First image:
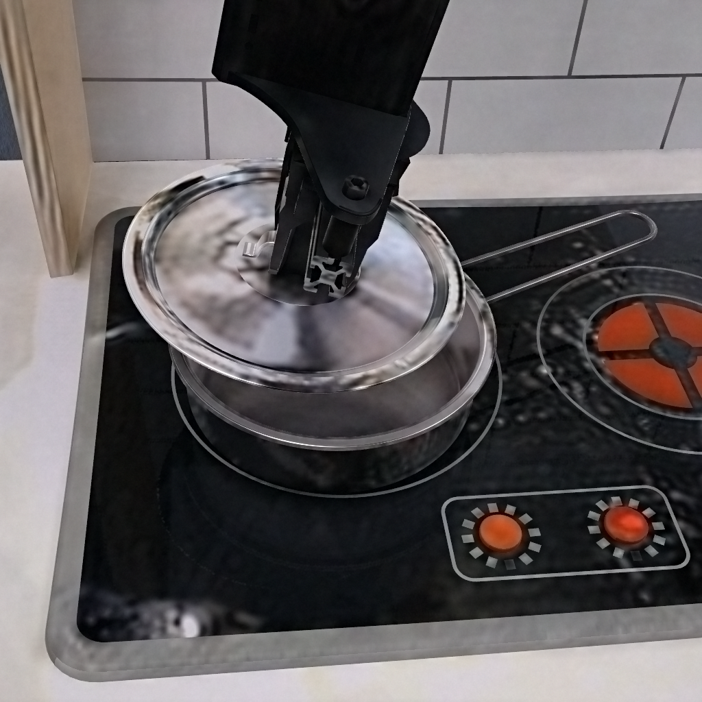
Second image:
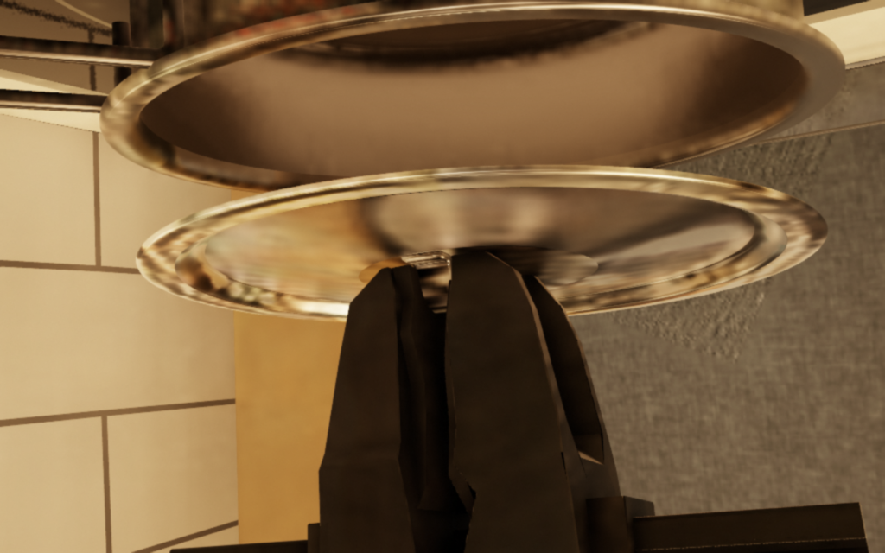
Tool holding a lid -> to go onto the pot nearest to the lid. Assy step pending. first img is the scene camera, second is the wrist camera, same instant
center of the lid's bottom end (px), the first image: (296, 269)
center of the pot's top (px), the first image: (333, 321)
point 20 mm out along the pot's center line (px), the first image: (335, 270)
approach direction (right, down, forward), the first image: [-0.04, 0.72, 0.70]
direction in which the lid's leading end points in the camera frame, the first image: [-0.17, 0.68, 0.71]
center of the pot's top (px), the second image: (469, 138)
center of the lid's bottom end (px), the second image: (477, 254)
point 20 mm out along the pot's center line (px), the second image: (478, 278)
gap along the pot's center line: 1.53 cm
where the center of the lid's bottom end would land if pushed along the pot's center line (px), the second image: (471, 157)
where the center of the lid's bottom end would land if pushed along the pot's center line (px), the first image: (296, 308)
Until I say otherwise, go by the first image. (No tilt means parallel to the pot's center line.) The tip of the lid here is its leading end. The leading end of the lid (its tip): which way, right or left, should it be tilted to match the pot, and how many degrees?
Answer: Right, 7°
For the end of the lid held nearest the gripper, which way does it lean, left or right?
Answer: right
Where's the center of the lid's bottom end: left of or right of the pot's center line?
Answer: left
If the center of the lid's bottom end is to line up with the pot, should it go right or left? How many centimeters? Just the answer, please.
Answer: right, 1.12 cm
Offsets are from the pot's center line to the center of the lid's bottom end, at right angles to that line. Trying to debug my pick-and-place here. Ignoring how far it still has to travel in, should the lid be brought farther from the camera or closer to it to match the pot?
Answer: Closer
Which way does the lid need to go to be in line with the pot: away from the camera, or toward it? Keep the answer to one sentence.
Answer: It needs to go toward the camera.
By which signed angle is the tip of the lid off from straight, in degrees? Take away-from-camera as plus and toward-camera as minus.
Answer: +2°
